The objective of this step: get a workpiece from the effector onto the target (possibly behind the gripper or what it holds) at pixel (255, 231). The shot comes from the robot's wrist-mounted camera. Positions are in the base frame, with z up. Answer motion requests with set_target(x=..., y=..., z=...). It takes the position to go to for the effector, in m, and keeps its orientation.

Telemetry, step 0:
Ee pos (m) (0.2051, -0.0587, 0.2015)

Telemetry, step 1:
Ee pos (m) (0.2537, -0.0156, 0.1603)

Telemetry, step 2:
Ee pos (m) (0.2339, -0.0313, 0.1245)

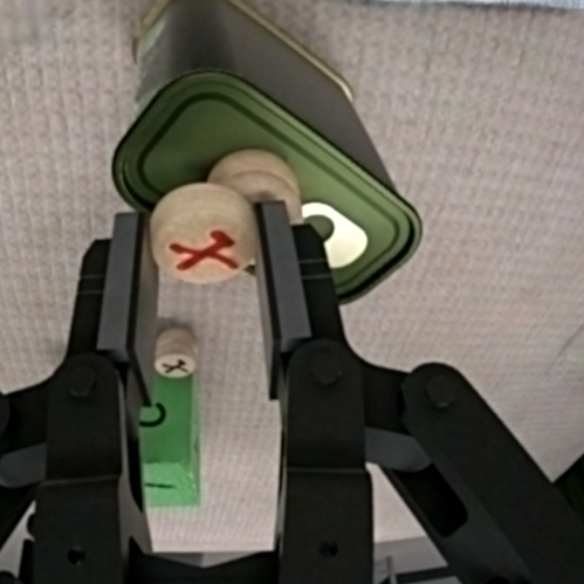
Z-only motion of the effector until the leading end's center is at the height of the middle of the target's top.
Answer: set_target(x=0.2339, y=-0.0313, z=0.1227)
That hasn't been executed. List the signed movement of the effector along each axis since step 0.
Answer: (0.0288, 0.0274, -0.0770)
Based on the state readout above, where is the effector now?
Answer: (0.2339, -0.0313, 0.1245)
